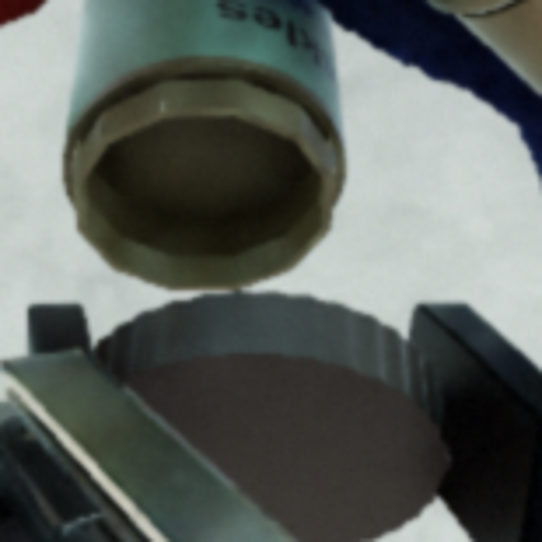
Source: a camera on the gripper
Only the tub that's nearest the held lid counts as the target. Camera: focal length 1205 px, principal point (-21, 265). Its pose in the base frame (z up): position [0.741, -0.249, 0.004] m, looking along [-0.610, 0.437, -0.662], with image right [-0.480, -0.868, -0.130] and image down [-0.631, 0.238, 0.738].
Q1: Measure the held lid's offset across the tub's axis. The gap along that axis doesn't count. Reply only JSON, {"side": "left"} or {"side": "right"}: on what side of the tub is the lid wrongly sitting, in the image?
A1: {"side": "right"}
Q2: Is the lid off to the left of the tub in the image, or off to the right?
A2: It's off to the right.
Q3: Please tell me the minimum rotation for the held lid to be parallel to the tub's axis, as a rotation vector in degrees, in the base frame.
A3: [1, 0, 0]
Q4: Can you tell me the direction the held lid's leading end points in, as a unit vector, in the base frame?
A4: [0.00, -0.01, -1.00]
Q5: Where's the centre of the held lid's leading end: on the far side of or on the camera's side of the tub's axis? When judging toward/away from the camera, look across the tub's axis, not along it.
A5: camera's side
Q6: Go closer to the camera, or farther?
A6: Farther.
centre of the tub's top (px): (201, 208)
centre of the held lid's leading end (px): (251, 406)
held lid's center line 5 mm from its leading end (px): (251, 437)
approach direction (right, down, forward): [0.13, -0.74, 0.66]
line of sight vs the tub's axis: 45 degrees
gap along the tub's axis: 42 mm
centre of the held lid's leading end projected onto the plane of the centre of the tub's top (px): (246, 191)
